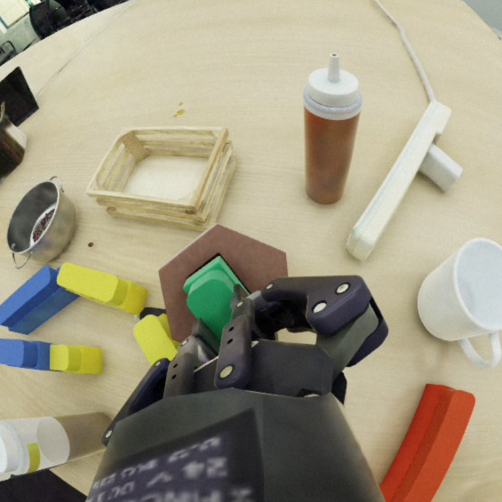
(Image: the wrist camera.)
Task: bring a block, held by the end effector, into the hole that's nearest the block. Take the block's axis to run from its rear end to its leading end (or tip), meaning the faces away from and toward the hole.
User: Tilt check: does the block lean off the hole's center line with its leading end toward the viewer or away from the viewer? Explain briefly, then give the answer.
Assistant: If it were straight, the block would be seen about 17° from end-on
It's seen about 22° from end-on
Its rear end leans 22 - 17 = 5° away from the viewer, so its leading end points toward the viewer
Answer: Toward
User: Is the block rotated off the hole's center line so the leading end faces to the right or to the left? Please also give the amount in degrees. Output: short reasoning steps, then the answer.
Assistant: Leading end at (228, 300)
30 mm back along its center line: (228, 317)
If it were straight, that would be at (231, 313)
The difference has a component of 3.9 px to the left
At about 1.54 px/mm, that's 3.9 / 1.54 = 2.5 mm
Its rear end leans asin(2.5 / 30) = 5° that way, so its leading end points to the right
Answer: Right, 5°
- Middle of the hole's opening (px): (227, 297)
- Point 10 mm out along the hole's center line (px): (228, 301)
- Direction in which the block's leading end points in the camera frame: [-0.04, -0.26, 0.97]
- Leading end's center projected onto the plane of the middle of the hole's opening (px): (227, 297)
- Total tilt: 6°
